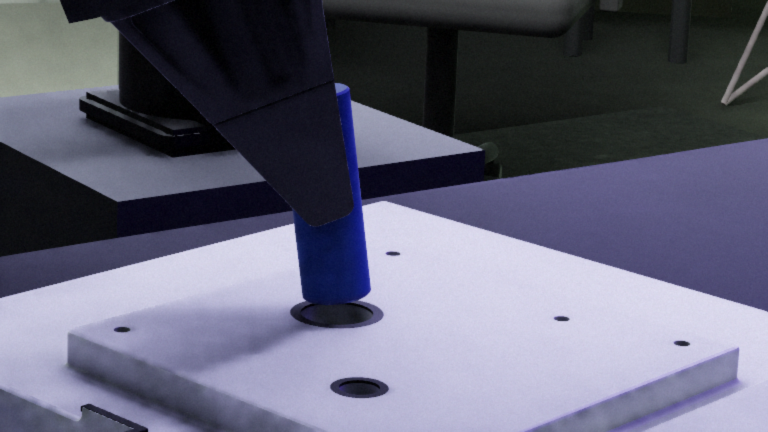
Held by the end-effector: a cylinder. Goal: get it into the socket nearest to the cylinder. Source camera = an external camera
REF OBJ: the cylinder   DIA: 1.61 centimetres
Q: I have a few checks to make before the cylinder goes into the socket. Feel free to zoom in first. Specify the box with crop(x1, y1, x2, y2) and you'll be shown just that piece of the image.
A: crop(250, 190, 430, 370)
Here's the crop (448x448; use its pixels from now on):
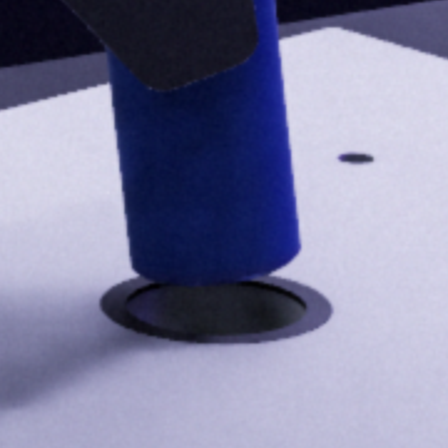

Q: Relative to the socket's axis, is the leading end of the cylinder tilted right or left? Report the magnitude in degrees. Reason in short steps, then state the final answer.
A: Leading end at (216, 260)
10 mm back along its center line: (205, 159)
If it were straight, that would be at (219, 159)
The difference has a component of 14.7 px left
At about 10.69 px/mm, that's 14.7 / 10.69 = 1.4 mm
Its top leans asin(1.4 / 10) = 8° that way, so its leading end points right
So: Right, 8°

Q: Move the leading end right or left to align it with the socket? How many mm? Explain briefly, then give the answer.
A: Leading end at (216, 260), socket at (216, 305)
Gap along the axis ≈ 4.5 mm
Pushed straight in, it lands at (215, 305)
Its miss has a component of 1.3 px left
Scale that way ≈ 10.6 px/mm
Offset = 1.3 / 10.6 = 0.1 mm
So: Right, 0.1 mm

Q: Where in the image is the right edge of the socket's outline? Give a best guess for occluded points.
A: (307, 308)

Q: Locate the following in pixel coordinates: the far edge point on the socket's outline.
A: (217, 276)

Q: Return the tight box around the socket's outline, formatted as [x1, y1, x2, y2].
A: [126, 276, 306, 335]

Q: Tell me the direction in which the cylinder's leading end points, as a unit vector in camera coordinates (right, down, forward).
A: [0.10, 0.96, 0.27]
